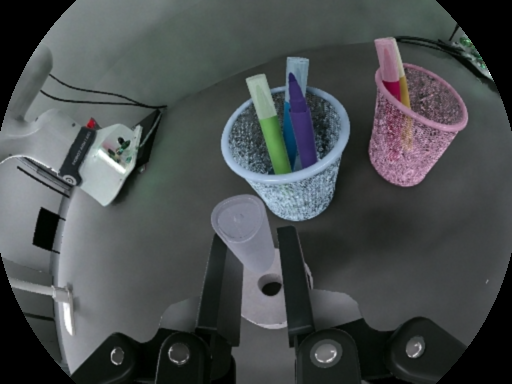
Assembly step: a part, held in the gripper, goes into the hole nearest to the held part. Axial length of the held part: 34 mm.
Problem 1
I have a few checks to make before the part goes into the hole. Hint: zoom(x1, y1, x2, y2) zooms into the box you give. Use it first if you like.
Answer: zoom(170, 130, 380, 340)
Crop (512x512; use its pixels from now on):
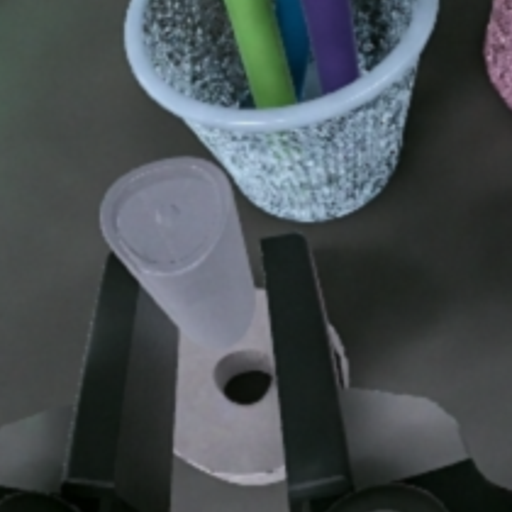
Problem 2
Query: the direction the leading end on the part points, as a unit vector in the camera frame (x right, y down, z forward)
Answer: [0.17, 0.62, 0.77]
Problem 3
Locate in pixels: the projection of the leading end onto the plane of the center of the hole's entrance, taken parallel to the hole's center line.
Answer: [247, 391]
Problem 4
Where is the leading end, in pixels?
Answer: [214, 307]
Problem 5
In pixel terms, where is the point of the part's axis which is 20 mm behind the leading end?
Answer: [191, 262]
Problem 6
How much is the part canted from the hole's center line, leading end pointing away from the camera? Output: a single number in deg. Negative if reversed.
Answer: +8
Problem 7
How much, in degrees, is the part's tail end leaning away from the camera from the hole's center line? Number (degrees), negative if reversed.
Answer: -8
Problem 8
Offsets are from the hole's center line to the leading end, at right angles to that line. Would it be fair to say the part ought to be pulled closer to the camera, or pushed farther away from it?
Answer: pushed
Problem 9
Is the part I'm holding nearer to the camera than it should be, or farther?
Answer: It's nearer than it should be.
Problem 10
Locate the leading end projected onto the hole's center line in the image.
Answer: [210, 284]
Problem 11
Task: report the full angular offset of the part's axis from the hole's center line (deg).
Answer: 8
